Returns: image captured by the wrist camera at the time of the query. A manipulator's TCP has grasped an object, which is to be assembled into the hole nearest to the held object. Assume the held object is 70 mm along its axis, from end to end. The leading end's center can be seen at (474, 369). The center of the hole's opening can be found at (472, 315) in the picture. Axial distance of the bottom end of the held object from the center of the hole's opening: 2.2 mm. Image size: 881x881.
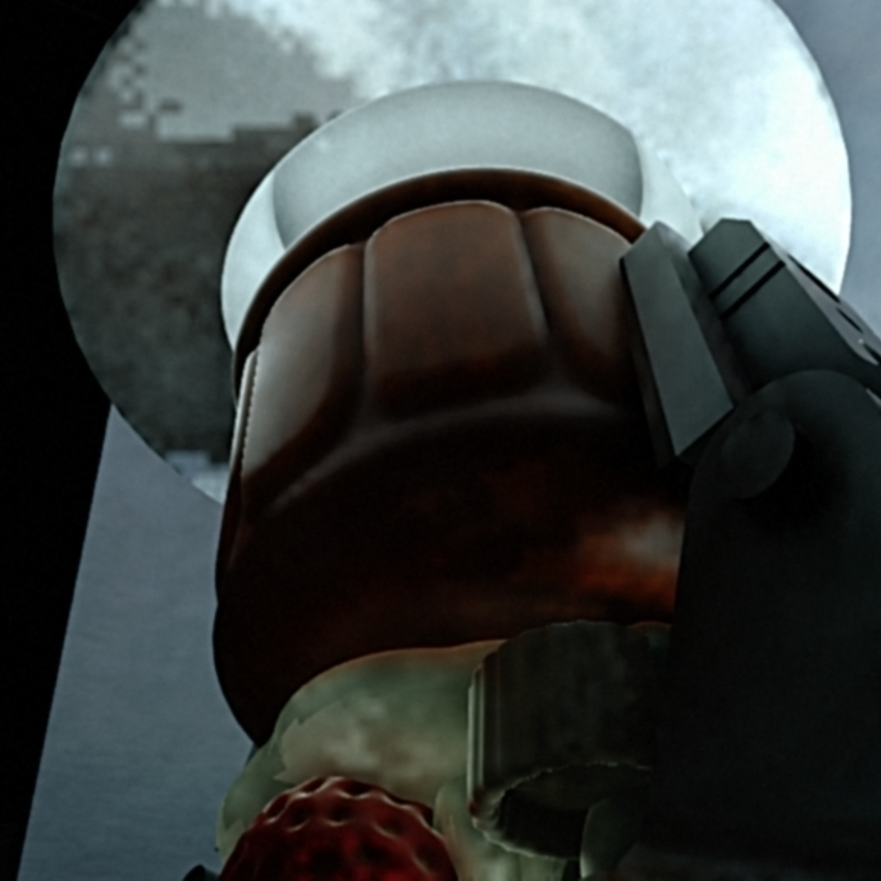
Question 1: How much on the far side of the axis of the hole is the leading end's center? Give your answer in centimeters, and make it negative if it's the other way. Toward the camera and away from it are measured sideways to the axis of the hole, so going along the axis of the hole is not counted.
0.8
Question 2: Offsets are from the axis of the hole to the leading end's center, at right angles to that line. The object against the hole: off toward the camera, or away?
away
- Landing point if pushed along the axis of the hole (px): (473, 360)
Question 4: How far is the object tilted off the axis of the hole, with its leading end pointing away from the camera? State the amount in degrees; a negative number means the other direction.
-0.9
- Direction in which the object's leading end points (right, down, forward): [-0.13, -0.53, 0.84]
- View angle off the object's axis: 38.4°
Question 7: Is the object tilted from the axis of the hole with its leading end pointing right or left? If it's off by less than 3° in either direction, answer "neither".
neither
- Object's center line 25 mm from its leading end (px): (494, 506)
